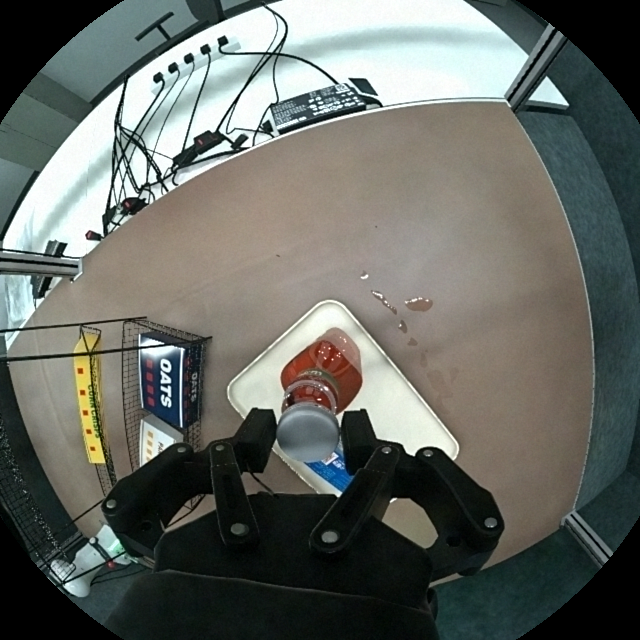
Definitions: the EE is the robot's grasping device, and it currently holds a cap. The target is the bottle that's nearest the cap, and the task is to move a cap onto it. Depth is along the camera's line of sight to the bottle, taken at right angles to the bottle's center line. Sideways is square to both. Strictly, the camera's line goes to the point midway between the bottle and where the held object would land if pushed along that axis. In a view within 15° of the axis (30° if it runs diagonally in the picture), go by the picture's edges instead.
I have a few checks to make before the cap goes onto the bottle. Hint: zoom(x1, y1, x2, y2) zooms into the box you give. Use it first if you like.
zoom(250, 370, 380, 500)
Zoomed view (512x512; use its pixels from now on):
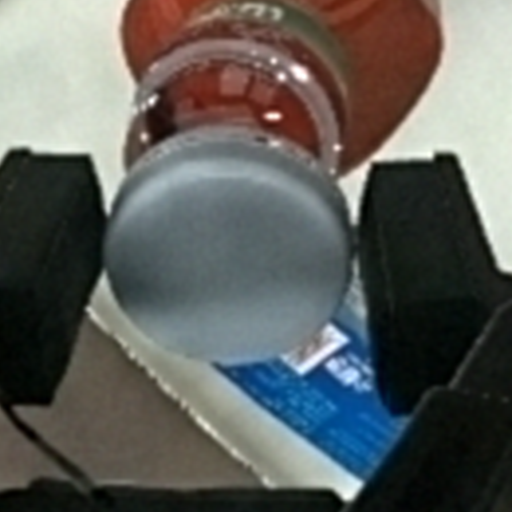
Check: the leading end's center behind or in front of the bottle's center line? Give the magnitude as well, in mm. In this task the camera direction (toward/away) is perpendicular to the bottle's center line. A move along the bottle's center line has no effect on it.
behind, 2.3 mm
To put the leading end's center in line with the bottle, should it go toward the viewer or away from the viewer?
toward
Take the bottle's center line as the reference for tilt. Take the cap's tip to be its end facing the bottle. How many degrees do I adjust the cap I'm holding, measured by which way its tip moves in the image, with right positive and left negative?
7°
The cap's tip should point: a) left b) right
b
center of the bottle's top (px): (218, 168)
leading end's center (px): (230, 235)
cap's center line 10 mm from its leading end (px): (226, 266)
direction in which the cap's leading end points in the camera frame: [0.02, -0.10, 1.00]
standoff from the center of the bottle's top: 17.0 mm
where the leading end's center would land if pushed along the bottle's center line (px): (247, 193)
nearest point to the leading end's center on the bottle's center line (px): (198, 208)
